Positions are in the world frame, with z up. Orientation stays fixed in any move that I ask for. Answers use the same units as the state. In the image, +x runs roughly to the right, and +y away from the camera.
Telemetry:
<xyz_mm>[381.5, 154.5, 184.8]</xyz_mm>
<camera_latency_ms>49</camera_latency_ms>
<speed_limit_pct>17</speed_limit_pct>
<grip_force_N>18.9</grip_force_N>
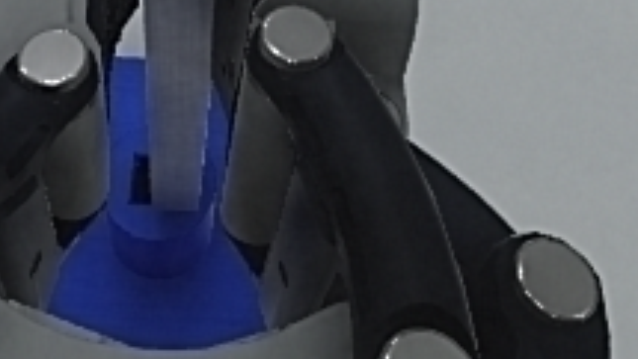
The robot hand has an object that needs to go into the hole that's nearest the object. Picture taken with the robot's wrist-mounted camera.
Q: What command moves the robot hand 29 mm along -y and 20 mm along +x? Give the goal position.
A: [401.5, 125.5, 184.8]
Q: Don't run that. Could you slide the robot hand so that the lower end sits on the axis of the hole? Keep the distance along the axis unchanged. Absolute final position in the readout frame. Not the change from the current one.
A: [375.9, 157.2, 184.8]
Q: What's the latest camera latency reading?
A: 49 ms
